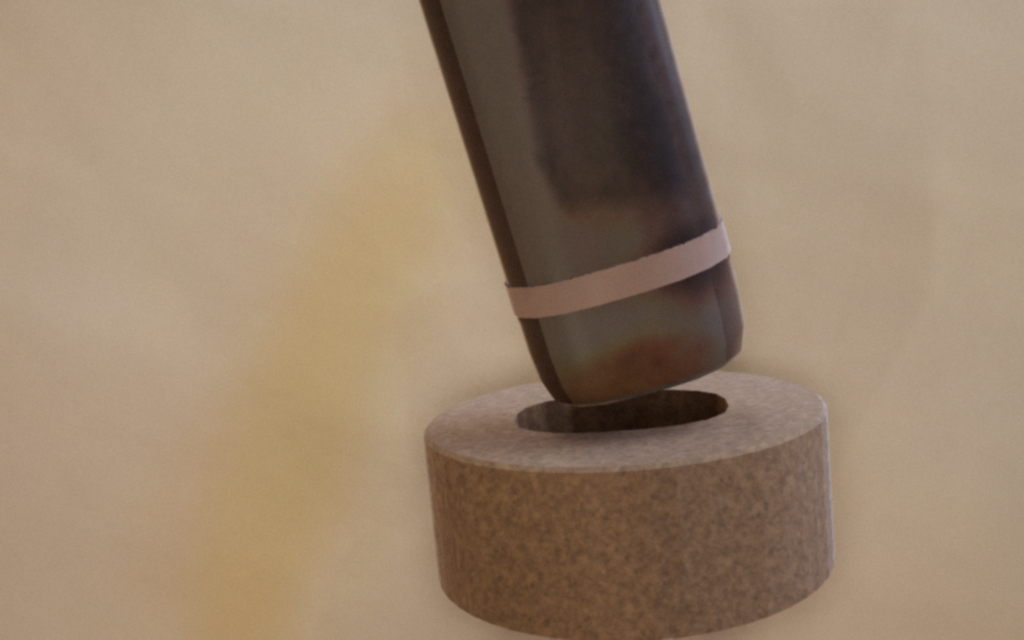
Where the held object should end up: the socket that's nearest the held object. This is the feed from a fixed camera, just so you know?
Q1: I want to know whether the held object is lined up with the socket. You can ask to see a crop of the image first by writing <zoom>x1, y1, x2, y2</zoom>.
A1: <zoom>360, 0, 990, 630</zoom>
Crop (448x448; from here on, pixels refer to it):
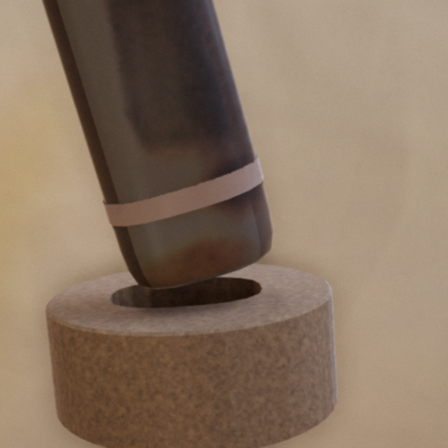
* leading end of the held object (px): (204, 264)
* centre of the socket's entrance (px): (185, 291)
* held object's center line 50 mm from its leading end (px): (133, 24)
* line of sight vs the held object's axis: 72 degrees
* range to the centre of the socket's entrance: 16.1 cm
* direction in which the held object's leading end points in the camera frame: [0.30, 0.93, 0.23]
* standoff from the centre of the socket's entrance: 7.2 mm
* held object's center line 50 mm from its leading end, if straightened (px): (185, 15)
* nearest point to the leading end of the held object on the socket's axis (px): (182, 259)
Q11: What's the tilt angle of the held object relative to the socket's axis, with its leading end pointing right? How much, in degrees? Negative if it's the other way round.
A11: 12
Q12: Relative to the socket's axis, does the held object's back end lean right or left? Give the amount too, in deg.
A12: left, 12 degrees
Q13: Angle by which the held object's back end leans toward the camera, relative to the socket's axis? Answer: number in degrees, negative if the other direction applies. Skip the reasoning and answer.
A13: 7
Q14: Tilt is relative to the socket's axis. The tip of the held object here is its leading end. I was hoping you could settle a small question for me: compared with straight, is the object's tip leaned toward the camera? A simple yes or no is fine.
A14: No
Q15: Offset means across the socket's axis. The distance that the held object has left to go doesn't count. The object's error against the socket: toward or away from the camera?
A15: Toward
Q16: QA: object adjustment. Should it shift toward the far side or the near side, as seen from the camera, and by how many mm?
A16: Far side, 7.8 mm
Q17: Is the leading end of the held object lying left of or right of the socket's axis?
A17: right
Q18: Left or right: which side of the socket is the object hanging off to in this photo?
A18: right
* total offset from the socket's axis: 9.1 mm
